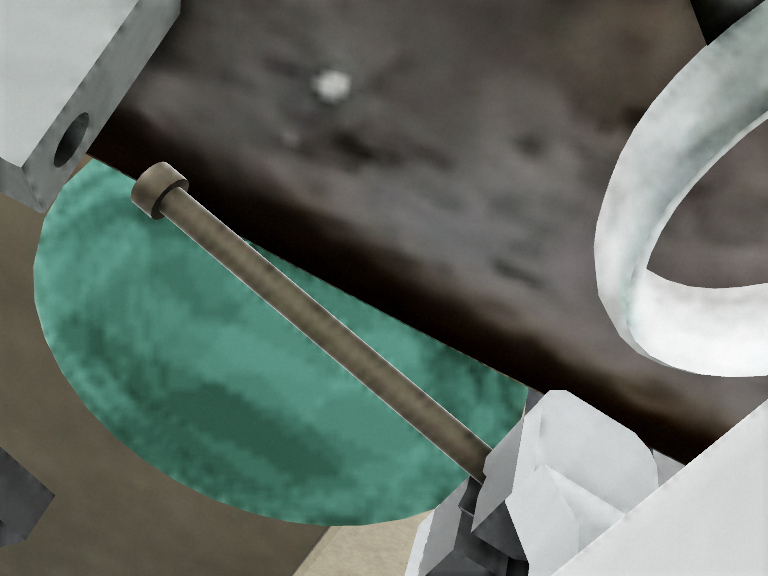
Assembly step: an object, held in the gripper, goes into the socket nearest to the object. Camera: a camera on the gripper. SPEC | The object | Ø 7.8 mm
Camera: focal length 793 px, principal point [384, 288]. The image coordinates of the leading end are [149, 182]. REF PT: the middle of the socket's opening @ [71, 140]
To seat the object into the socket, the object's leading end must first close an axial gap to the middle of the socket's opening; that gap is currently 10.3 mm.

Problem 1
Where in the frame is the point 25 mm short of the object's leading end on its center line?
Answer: [273, 286]

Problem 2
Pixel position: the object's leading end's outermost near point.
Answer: [140, 175]

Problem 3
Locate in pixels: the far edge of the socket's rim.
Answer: [79, 144]

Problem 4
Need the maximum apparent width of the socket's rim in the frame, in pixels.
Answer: 63

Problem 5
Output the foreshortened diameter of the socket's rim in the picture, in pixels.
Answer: 19

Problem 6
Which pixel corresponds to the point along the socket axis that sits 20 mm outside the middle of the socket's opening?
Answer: [200, 211]

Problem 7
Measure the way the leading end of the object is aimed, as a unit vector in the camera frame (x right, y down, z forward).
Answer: [-0.77, -0.63, 0.12]

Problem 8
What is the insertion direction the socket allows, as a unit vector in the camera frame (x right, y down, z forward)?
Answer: [-0.87, -0.48, -0.13]

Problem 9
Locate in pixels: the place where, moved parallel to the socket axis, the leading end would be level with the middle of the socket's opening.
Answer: [87, 148]

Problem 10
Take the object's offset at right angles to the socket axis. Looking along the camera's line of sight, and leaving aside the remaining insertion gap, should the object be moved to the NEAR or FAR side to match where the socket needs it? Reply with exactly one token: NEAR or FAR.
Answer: NEAR

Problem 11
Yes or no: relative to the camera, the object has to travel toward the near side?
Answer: Yes

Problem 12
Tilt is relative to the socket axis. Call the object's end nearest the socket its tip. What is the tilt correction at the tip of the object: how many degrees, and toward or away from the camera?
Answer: 14° toward the camera

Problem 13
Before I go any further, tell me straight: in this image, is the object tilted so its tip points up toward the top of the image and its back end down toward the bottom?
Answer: Yes

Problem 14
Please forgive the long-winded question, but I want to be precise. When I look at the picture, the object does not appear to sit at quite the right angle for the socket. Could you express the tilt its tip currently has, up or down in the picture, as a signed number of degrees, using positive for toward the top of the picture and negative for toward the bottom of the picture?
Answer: +11°
